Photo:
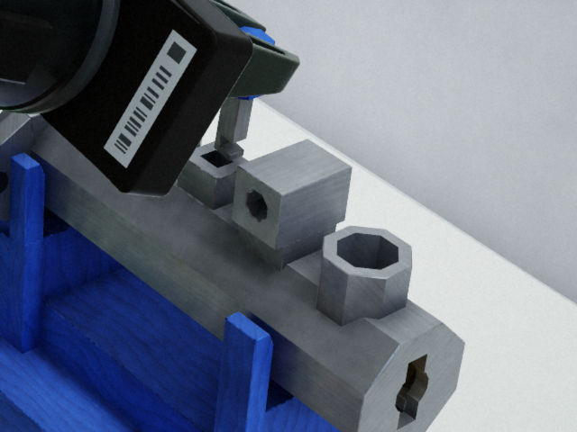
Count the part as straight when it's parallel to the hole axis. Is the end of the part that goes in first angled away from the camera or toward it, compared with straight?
away

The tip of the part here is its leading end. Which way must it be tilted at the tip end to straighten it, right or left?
right

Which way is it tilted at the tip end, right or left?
left

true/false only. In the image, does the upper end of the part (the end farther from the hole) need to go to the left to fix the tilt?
true

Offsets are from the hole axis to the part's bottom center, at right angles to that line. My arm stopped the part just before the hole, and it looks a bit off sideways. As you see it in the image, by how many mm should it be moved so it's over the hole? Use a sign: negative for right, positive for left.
+3.4 mm

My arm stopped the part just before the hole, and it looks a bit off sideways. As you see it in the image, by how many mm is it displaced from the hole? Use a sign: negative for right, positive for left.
-3.4 mm

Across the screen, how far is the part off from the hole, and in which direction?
3.4 mm to the right
